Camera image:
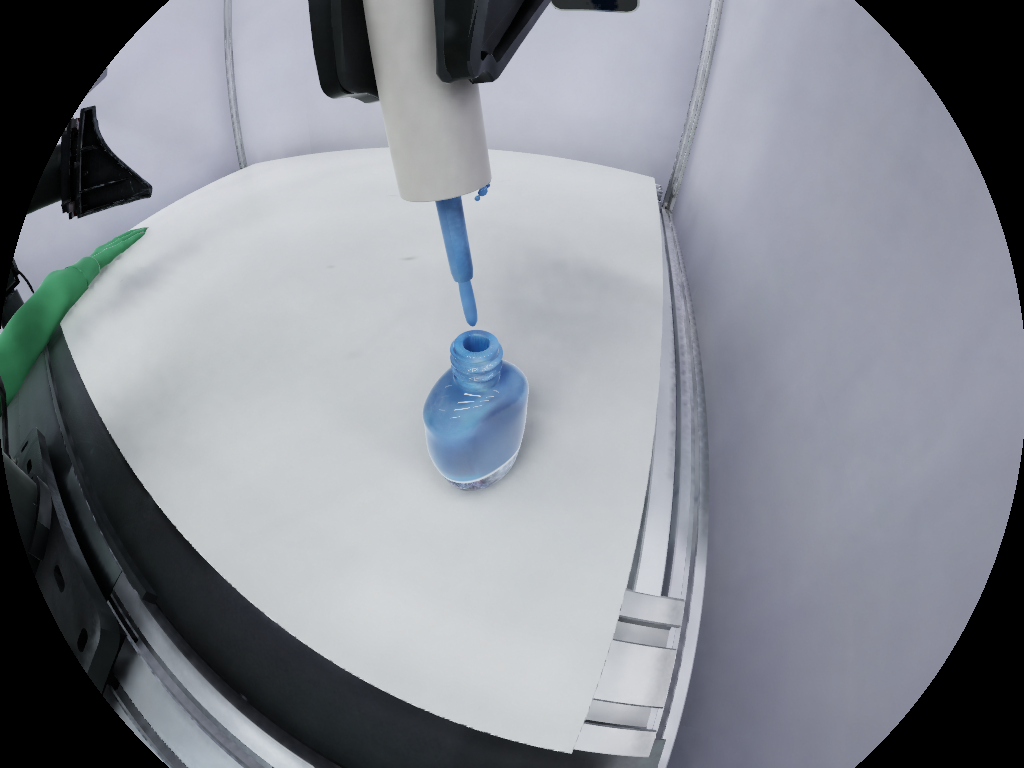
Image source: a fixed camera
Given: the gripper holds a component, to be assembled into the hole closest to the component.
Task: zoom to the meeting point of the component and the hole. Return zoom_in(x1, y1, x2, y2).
zoom_in(350, 190, 540, 380)
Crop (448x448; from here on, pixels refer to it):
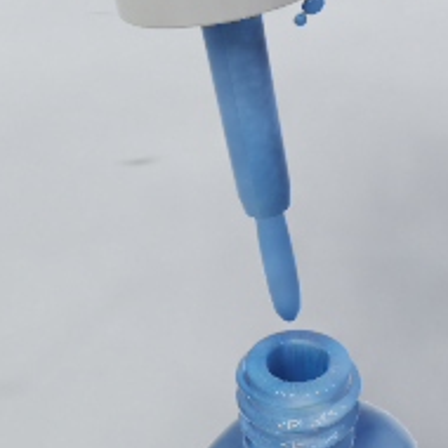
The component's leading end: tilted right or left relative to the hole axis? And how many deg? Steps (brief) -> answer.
Leading end at [289, 317]
30 mm back along its center line: [234, 37]
If it were straight, that would be at [289, 23]
The difference has a component of 54.6 px left
At about 12.62 px/mm, that's 54.6 / 12.62 = 4.3 mm
Its back end leans asin(4.3 / 30) = 8° that way, so its leading end points right
=> 8 degrees right
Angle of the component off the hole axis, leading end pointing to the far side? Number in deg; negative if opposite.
4
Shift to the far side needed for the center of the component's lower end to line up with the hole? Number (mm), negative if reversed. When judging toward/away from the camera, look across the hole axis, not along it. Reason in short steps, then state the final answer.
Leading end at [289, 317], hole at [297, 360]
Gap along the axis ≈ 2.9 mm
Pushed straight in, it lands at [290, 340]
Its miss has a component of 20.0 px to the far side
Scale that way ≈ 6.22 px/mm
Offset = 20.0 / 6.22 = 3.2 mm
=> -3.2
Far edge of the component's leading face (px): [289, 308]
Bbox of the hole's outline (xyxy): [266, 340, 329, 380]
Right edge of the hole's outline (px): [329, 359]
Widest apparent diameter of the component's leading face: 27 px
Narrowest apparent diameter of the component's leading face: 18 px
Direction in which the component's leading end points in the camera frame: [0.08, 0.63, 0.78]
